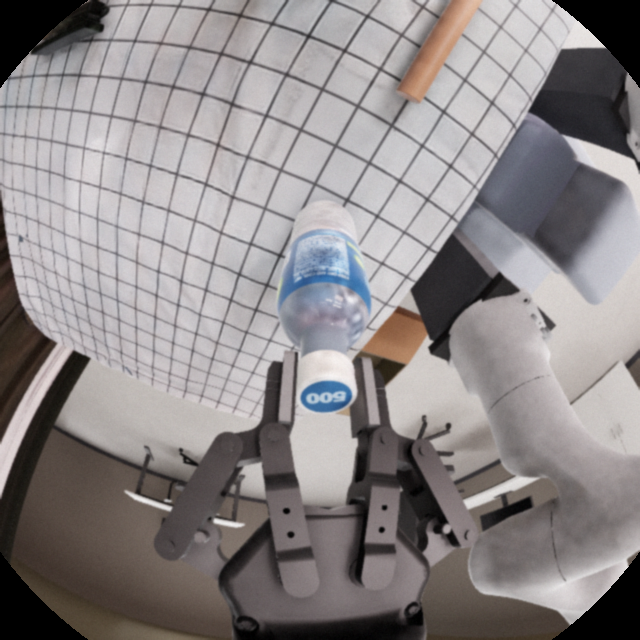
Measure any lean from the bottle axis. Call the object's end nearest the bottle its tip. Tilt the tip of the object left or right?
Right
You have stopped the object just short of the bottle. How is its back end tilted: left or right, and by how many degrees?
Right, 4°
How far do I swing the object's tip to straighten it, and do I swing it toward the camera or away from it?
6°, toward the camera
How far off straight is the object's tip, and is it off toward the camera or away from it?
6°, away from the camera
